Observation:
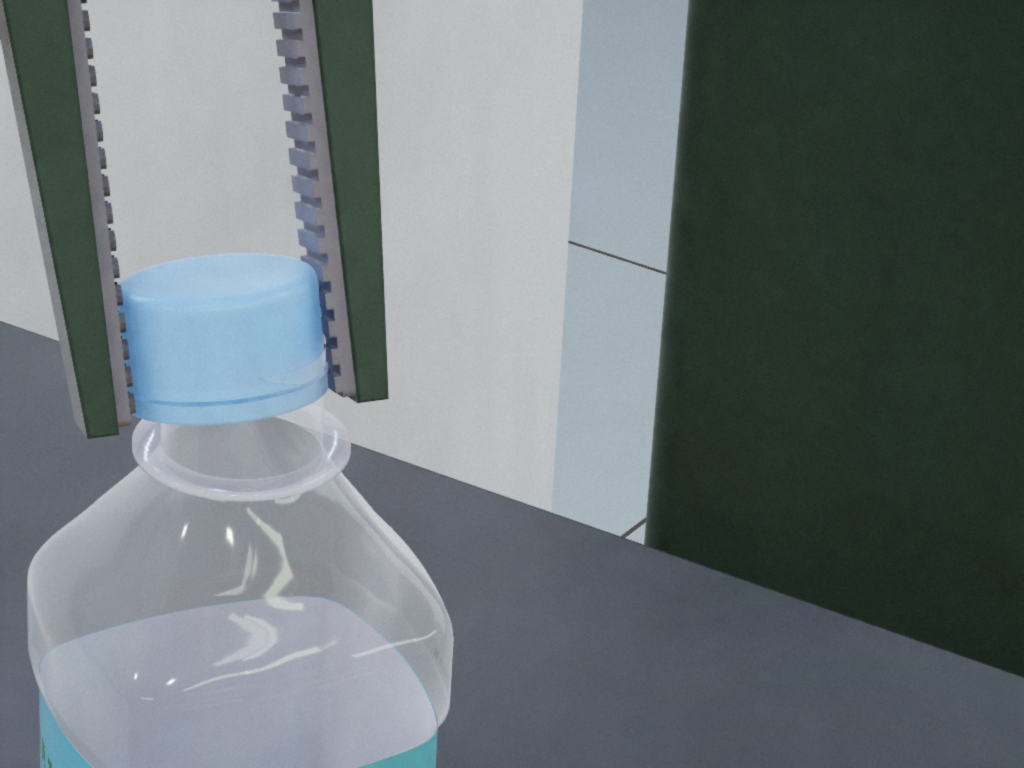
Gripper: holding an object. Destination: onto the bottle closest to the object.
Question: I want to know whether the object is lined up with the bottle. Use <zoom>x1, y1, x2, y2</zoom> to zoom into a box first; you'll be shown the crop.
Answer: <zoom>30, 160, 490, 620</zoom>
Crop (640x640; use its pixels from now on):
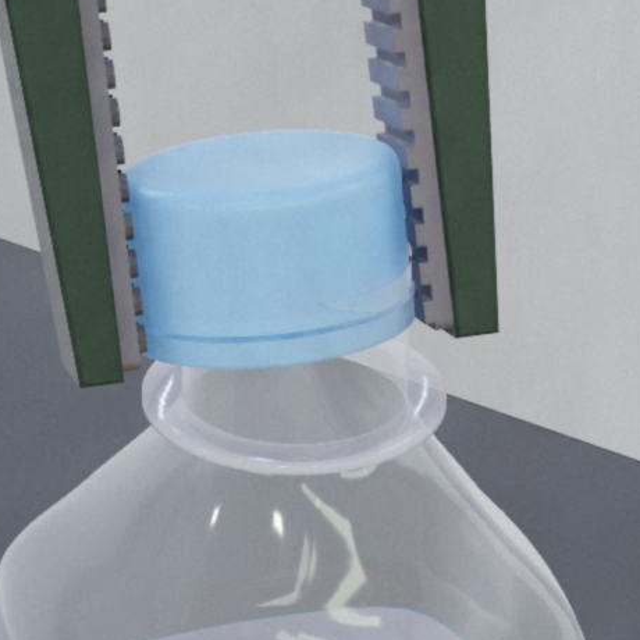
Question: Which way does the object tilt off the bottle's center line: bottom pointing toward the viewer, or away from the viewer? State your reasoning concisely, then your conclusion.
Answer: If it were straight, the object would be seen about 62° from end-on
It's seen about 74° from end-on
Its tail end leans 74 - 62 = 12° away from the viewer, so its bottom points toward the viewer
Final answer: toward
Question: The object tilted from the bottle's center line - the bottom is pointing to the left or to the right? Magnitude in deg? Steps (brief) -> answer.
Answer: Bottom at [273, 328]
10 mm back along its center line: [265, 240]
If it were straight, that would be at [275, 246]
The difference has a component of 10.1 px to the left
At about 9.21 px/mm, that's 10.1 / 9.21 = 1.1 mm
Its tail end leans asin(1.1 / 10) = 6° that way, so its bottom points to the right
Final answer: right, 6°
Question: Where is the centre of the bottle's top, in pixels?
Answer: [294, 388]
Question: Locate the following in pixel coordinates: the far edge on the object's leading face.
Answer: [278, 289]
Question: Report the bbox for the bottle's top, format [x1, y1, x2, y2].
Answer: [141, 317, 447, 463]
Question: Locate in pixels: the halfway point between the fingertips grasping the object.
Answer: [274, 321]
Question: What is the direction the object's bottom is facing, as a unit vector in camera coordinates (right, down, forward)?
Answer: [0.07, 0.96, 0.28]
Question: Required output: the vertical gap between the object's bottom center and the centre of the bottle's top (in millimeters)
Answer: 7.3 mm
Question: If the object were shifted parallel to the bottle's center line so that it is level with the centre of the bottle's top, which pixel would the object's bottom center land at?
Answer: [272, 386]
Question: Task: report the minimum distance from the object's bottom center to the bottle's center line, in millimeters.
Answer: 2.5 mm
